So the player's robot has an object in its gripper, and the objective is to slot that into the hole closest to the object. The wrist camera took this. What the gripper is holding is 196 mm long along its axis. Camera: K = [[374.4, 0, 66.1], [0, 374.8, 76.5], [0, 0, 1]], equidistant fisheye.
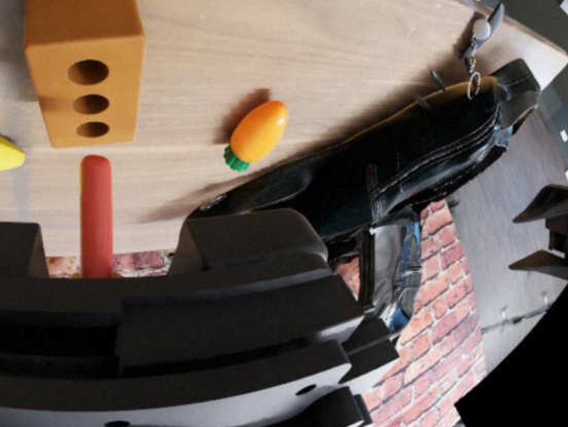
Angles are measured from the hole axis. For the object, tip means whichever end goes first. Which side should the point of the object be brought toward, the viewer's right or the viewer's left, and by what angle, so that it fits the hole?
The viewer's left, 7.9°

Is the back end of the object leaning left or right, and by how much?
Left, 7.9°

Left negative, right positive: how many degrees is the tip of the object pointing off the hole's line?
7.9°

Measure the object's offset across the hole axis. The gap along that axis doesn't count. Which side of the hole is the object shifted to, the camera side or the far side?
The camera side, 4.4 mm.
